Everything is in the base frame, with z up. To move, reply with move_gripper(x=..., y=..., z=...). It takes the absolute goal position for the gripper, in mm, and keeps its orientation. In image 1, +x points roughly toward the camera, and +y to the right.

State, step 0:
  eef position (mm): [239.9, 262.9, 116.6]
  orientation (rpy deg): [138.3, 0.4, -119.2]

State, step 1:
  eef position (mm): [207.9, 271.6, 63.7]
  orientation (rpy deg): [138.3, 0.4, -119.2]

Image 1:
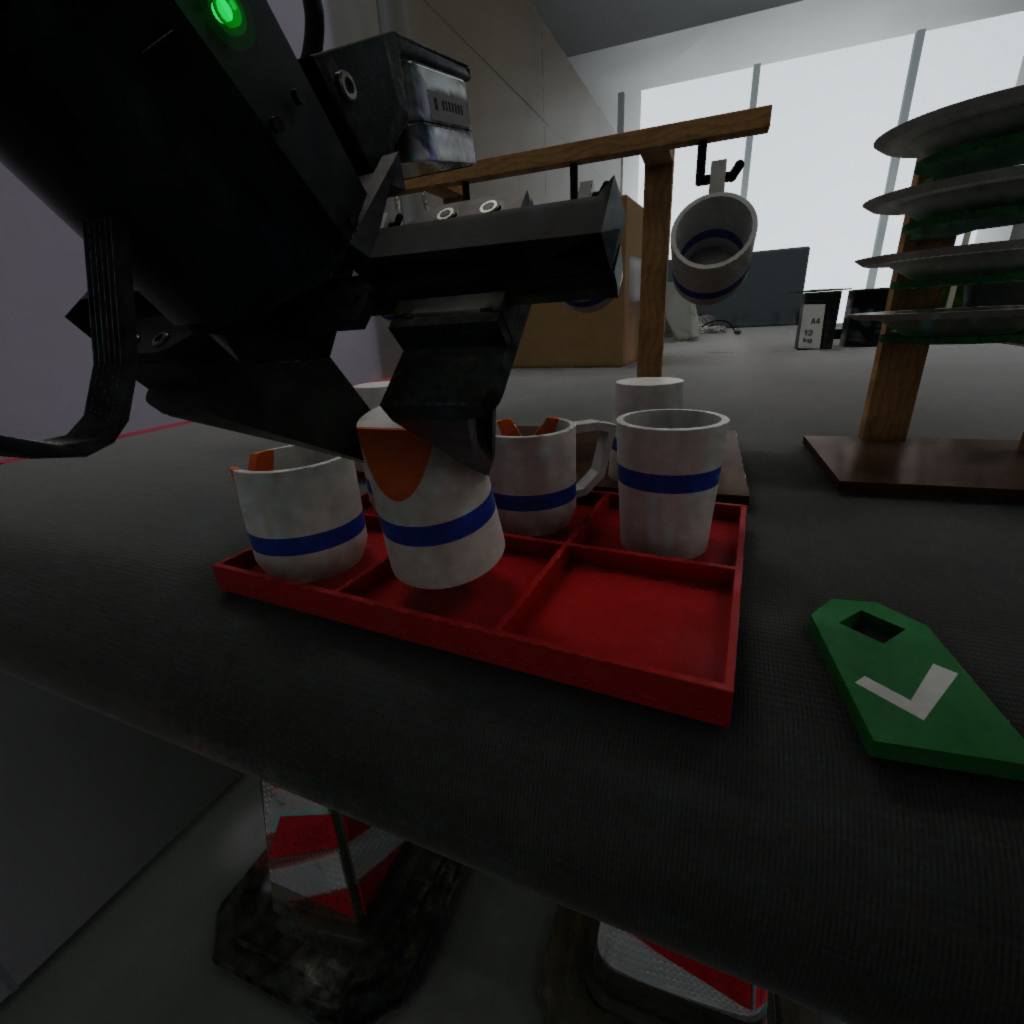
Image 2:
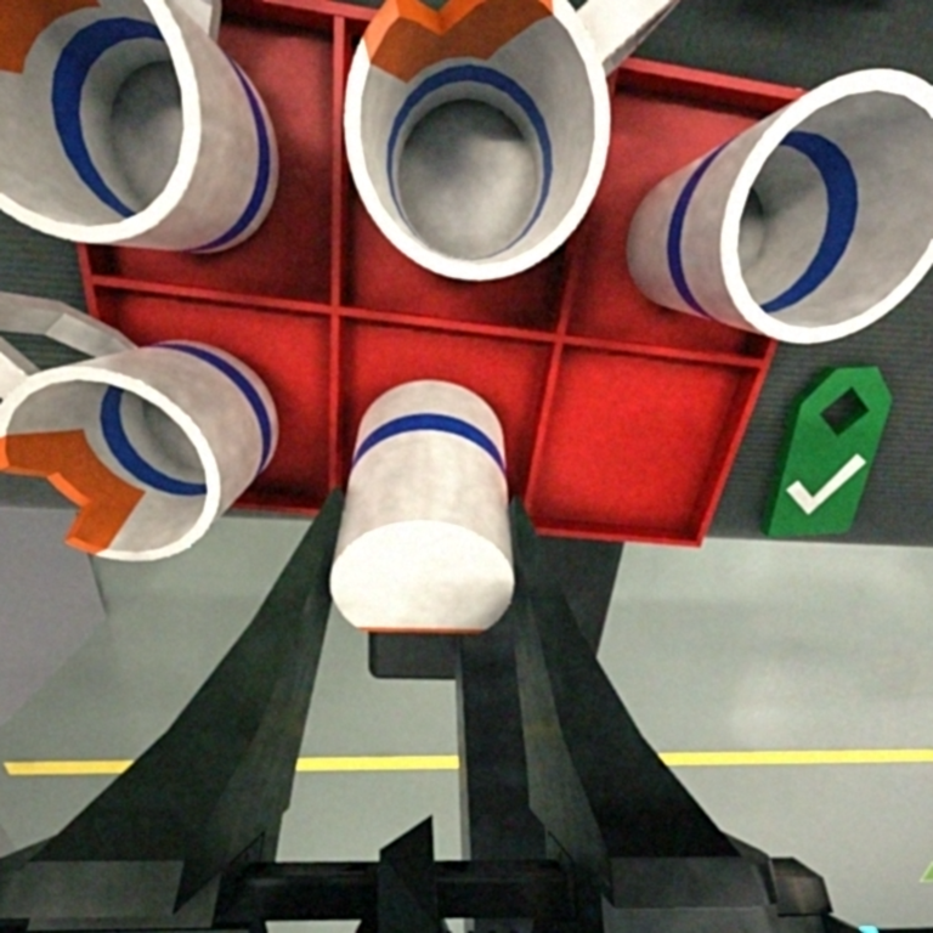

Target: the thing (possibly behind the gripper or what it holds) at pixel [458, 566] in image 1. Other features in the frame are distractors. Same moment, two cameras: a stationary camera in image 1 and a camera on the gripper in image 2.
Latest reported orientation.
[138.3, 0.4, -119.2]

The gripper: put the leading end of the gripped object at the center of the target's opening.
move_gripper(x=206.5, y=275.2, z=54.6)
